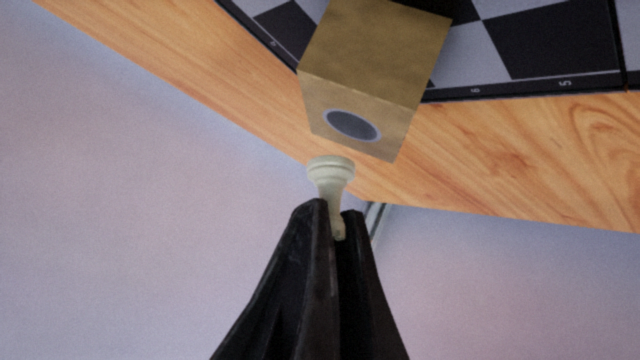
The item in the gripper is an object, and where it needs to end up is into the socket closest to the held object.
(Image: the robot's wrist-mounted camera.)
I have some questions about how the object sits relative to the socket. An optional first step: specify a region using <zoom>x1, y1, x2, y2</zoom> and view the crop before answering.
<zoom>270, 50, 450, 230</zoom>
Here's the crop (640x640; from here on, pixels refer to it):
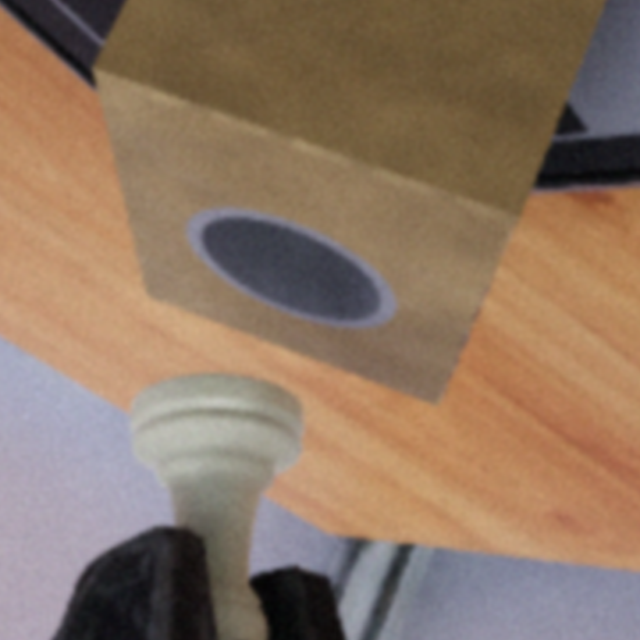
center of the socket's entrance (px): (289, 271)
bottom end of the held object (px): (217, 407)
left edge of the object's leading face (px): (131, 399)
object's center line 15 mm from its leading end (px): (213, 546)
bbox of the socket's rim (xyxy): [201, 217, 381, 319]
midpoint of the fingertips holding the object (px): (152, 588)
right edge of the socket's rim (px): (378, 309)
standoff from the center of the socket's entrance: 19.2 mm
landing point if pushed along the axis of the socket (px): (287, 248)
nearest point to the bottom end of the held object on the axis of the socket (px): (222, 424)
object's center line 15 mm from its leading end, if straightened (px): (159, 538)
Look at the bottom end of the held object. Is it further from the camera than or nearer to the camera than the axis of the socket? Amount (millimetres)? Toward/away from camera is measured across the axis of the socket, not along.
nearer, 5.6 mm
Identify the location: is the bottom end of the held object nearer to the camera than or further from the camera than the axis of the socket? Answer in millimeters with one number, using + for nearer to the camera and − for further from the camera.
5.6
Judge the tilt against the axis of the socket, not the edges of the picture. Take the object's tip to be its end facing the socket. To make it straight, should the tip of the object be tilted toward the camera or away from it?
The tip should be tilted 9° toward the camera.
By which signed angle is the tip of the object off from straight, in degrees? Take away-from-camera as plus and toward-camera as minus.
+9°
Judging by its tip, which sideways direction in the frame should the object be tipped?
Right
